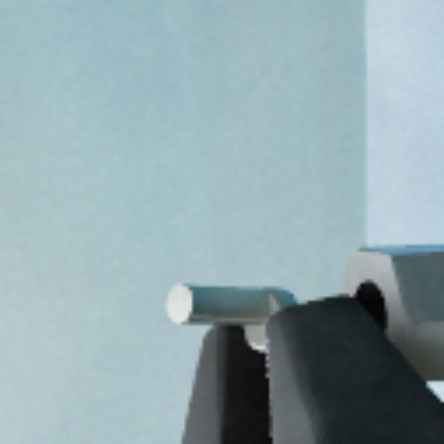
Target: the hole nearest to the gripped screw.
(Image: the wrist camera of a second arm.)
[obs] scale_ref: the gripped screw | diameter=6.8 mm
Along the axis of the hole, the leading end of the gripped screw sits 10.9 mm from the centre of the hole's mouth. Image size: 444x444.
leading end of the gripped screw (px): (281, 320)
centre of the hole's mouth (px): (369, 315)
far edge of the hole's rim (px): (351, 316)
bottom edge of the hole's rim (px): (370, 351)
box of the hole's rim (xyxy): [351, 280, 387, 351]
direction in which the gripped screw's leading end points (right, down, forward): [0.67, 0.17, 0.73]
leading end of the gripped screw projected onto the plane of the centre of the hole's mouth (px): (367, 315)
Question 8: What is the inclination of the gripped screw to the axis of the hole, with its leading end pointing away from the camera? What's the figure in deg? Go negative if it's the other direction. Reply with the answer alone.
14
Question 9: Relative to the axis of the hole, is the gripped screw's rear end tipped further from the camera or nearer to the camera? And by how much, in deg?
nearer, 14°
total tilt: 14°
